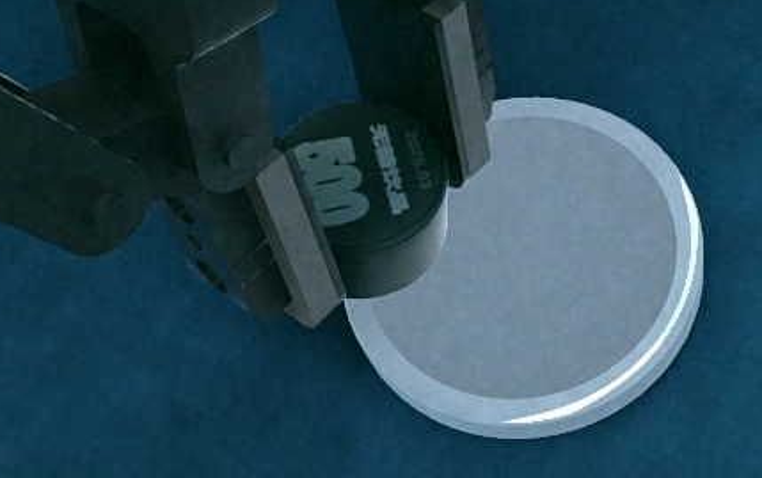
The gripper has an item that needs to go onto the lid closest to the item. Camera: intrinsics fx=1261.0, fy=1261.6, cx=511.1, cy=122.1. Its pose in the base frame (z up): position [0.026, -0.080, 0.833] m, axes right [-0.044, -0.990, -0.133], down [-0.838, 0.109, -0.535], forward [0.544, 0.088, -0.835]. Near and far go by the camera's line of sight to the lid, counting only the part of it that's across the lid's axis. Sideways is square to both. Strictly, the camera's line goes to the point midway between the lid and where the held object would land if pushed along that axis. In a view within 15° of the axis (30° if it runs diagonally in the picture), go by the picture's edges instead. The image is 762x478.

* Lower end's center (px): (361, 223)
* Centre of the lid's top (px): (518, 247)
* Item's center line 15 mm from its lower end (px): (357, 173)
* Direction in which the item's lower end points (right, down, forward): [-0.05, 0.58, 0.81]
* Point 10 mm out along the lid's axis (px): (510, 219)
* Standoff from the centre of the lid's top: 5.9 mm
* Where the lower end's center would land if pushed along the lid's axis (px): (369, 240)
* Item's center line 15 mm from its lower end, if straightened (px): (338, 178)
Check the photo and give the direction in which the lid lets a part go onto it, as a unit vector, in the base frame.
[0.00, 0.00, -1.00]
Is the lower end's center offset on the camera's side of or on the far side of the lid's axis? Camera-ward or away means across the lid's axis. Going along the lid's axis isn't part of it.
Far side
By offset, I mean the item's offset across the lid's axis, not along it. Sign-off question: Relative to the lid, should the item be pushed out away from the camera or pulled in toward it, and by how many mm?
In toward the camera, 11.8 mm
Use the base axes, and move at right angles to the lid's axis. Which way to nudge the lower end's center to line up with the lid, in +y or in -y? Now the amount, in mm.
-y, 25.1 mm
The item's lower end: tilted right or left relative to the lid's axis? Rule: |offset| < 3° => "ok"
Left
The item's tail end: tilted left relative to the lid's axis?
No
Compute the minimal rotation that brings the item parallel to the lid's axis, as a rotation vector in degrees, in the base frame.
[-11, -3, 0]
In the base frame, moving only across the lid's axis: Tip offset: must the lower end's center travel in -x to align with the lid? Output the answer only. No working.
Yes
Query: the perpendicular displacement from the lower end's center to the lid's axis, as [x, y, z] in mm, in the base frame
[-4.2, -25.1, 0.0]
